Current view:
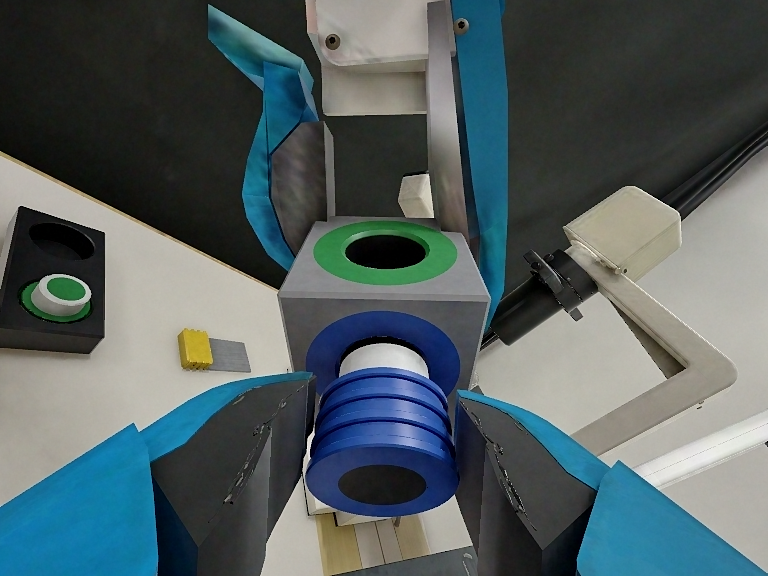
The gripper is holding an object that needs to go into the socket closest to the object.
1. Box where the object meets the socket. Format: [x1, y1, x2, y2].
[280, 260, 540, 520]
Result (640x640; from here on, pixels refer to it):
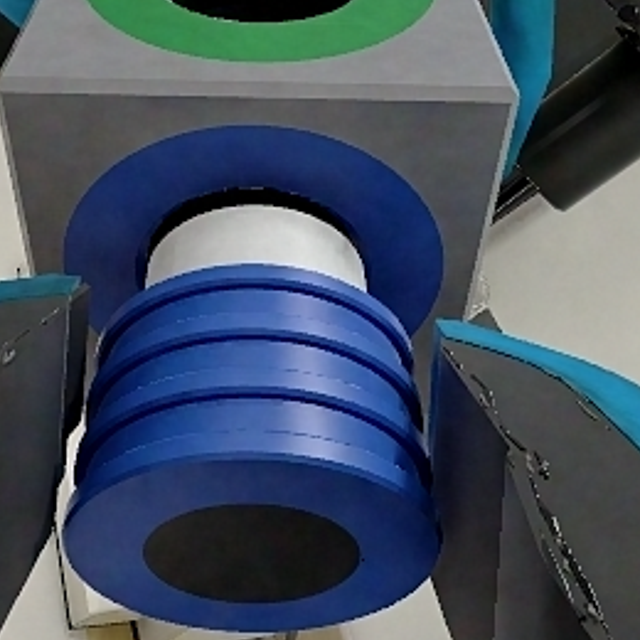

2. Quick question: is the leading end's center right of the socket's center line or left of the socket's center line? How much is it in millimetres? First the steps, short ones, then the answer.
Leading end at (255, 277), socket at (252, 275)
Gap along the axis ≈ 2.7 mm
Pushed straight in, it lands at (256, 263)
Its miss has a component of 3.3 px right
Scale that way ≈ 6.56 px/mm
Offset = 3.3 / 6.56 = 0.5 mm
Answer: right, 0.5 mm

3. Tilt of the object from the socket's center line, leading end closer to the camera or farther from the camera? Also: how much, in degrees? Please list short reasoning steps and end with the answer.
If it were straight, the object would be seen about 47° from end-on
It's seen about 50° from end-on
Its back end leans 50 - 47 = 3° farther from the camera, so its leading end points closer to the camera
Answer: closer, 3°

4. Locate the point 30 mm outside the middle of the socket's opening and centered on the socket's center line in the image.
(247, 461)

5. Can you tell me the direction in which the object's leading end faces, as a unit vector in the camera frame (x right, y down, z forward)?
[0.01, -0.59, 0.81]

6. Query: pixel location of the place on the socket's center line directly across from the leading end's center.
(252, 289)

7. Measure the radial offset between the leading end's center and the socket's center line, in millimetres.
2.7 mm
